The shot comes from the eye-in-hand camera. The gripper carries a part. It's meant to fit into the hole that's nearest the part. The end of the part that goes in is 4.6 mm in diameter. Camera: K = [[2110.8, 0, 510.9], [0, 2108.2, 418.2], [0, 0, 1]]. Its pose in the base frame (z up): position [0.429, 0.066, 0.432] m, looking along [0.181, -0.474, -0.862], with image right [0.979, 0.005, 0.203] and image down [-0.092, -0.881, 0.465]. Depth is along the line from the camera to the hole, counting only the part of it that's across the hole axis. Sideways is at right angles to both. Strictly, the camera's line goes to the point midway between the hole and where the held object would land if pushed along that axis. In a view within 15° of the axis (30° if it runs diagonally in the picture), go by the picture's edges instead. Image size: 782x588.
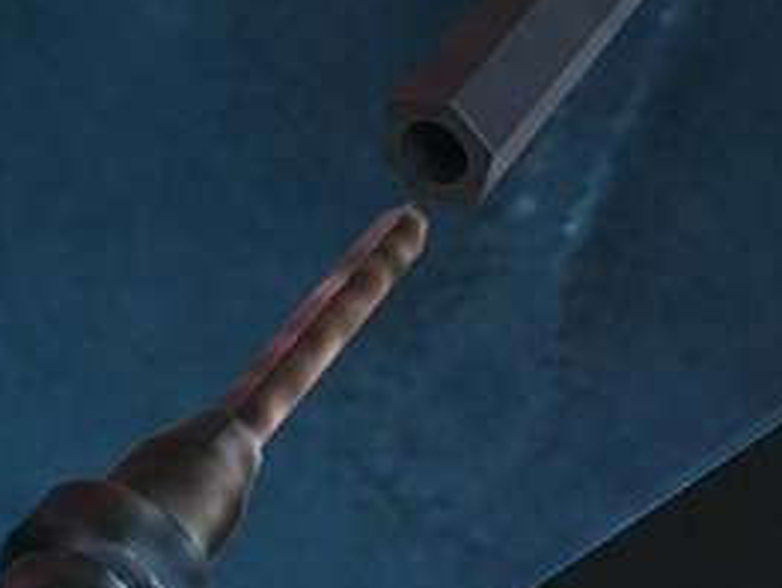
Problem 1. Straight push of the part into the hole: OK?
Not yet. Tilt the part's back end 6.0° further from the camera, pivoting on its leading end. Shift the part 0.2 cm to the left and 0.4 cm further from the camera. Then push it straight in.
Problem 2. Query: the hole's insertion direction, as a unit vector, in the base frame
[0.60, 0.24, -0.76]
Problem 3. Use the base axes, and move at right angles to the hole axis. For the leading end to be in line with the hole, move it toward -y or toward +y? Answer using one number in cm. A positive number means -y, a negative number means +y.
+0.2
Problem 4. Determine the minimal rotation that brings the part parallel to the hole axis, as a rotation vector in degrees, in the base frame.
[4, -3, 2]
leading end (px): [418, 211]
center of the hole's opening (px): [434, 152]
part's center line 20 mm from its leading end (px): [311, 338]
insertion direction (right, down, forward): [0.43, -0.62, 0.65]
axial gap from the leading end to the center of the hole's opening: 1.1 cm
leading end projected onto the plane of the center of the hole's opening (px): [474, 143]
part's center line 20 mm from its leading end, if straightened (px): [300, 353]
